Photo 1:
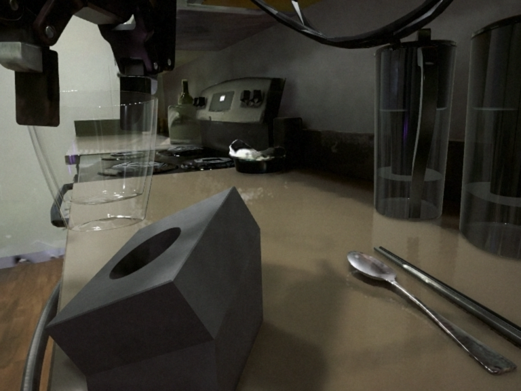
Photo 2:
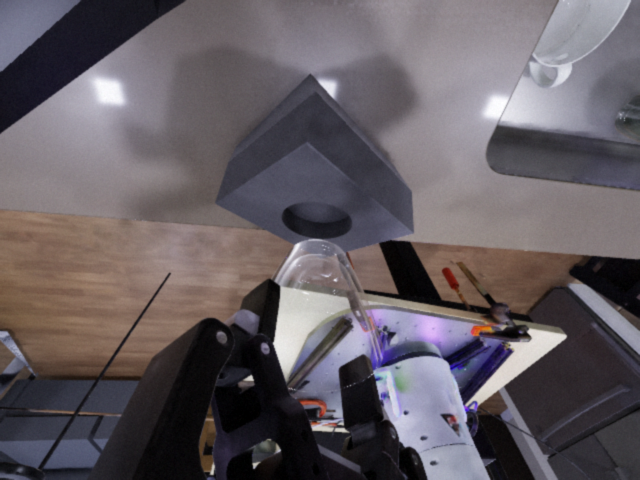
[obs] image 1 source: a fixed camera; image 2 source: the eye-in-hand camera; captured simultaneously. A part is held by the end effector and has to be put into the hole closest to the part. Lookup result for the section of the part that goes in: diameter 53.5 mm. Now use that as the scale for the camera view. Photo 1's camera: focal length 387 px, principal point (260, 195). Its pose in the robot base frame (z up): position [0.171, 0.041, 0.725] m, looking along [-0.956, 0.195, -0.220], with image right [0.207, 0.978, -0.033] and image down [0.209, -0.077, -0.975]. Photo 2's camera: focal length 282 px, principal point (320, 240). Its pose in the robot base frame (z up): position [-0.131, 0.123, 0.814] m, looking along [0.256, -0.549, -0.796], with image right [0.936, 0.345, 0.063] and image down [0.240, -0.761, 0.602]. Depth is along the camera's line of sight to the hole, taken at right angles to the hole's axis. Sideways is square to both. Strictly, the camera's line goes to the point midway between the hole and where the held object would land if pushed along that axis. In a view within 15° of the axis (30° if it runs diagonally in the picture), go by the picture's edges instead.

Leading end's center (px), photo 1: (107, 224)
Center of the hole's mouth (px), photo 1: (145, 251)
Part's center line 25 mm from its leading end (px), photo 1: (102, 184)
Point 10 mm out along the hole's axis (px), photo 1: (137, 239)
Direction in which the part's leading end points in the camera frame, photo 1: [0.05, 0.99, 0.15]
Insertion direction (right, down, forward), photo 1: [0.48, 0.83, 0.29]
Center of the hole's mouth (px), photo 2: (316, 222)
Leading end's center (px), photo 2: (315, 263)
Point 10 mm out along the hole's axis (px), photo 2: (315, 233)
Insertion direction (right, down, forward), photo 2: [0.10, -0.89, 0.45]
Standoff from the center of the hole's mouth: 2.95 cm
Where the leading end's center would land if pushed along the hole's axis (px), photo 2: (320, 228)
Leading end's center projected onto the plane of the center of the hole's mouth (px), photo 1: (134, 261)
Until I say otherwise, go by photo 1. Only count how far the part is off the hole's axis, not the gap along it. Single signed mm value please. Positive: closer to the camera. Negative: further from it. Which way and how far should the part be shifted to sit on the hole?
-3.1
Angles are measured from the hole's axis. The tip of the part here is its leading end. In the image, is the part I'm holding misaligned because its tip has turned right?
No
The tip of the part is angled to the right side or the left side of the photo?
It is angled to the left side.
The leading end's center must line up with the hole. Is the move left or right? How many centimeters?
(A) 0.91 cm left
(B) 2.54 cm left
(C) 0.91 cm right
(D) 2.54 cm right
C
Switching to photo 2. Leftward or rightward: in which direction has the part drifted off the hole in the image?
Rightward
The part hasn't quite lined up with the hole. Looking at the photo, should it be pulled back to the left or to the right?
It should be pulled back to the left.
